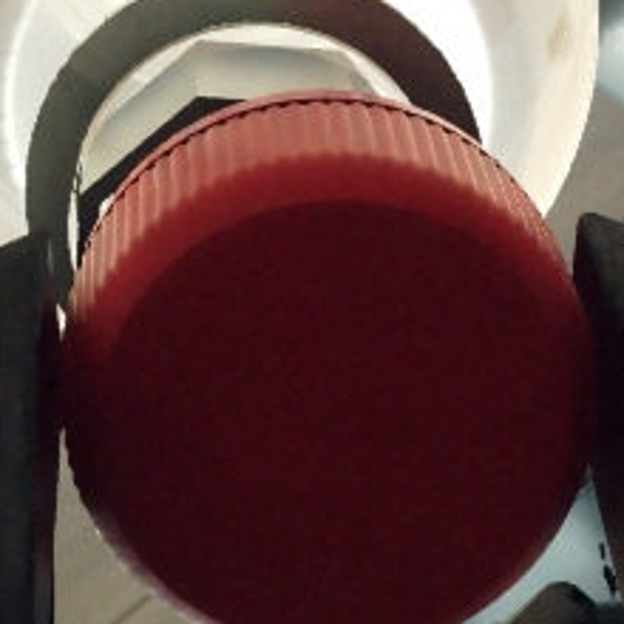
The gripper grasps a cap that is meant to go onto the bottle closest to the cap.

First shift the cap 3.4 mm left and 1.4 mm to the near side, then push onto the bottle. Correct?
No. Swing the cap's tail end 4° to the far side, pivoting on its leading end. Then make that move, and push it straight on.
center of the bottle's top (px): [258, 279]
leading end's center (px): [315, 335]
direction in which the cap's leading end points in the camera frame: [0.01, -0.39, 0.92]
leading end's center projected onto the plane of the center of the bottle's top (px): [311, 295]
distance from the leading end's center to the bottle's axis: 3.6 mm
